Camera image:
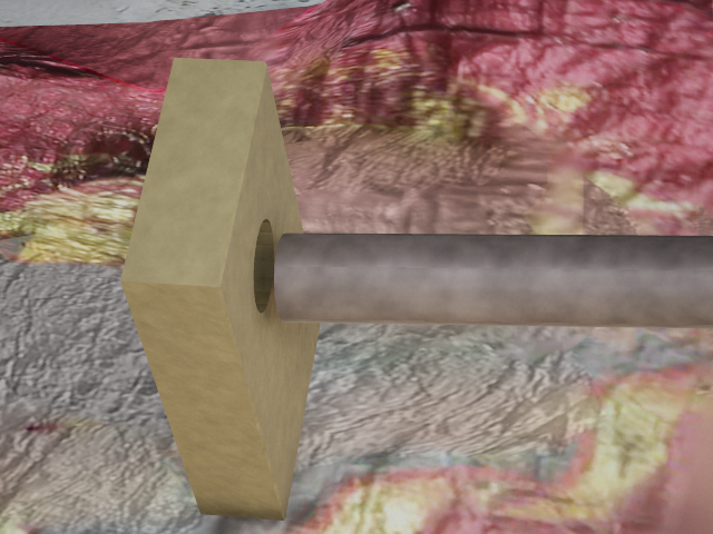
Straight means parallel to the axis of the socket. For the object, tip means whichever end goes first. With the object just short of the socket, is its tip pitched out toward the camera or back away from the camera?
Back away from the camera

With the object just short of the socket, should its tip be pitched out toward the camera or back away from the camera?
Out toward the camera

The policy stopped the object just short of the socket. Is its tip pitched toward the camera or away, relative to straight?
Its tip is pitched away from the camera.

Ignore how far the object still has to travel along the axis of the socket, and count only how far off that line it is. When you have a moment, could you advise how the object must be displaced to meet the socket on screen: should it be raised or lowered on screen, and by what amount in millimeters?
Raised, 3 mm

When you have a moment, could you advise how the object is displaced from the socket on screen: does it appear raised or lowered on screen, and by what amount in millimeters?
Lowered, 3 mm

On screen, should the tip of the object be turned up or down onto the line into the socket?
up

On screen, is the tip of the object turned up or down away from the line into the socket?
down

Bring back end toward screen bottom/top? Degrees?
Toward screen bottom, 3°
